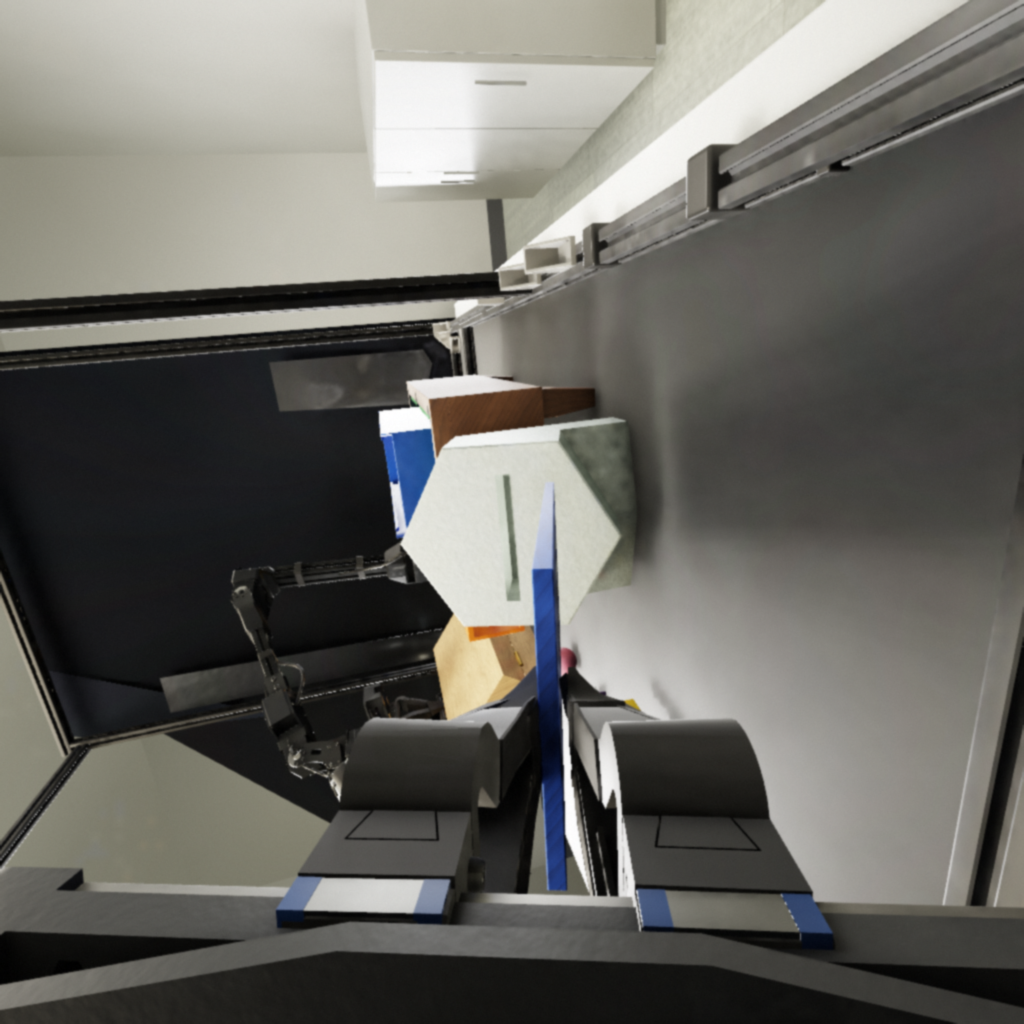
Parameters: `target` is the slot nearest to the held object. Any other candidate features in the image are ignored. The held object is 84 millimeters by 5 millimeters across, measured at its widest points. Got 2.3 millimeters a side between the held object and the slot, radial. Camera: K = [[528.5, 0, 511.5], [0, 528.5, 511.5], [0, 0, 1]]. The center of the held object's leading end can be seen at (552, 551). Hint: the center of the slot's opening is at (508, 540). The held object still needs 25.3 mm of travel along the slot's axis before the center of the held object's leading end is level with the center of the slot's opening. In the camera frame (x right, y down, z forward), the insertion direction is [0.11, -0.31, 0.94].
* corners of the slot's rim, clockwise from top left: (494, 474), (509, 474), (520, 600), (506, 601)
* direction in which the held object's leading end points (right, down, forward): [0.08, -0.16, 0.98]
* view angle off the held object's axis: 13.4°
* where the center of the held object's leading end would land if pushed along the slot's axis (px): (554, 536)
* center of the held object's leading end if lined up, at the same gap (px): (503, 555)
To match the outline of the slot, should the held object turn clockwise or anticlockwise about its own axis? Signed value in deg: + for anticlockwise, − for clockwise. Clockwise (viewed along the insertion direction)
0.8
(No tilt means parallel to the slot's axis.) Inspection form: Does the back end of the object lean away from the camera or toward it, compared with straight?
The back end leans 9.1° toward the camera.
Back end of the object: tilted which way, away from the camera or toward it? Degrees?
Toward the camera, 9.1°
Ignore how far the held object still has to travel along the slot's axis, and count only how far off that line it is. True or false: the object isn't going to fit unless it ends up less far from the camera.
False
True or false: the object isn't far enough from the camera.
True
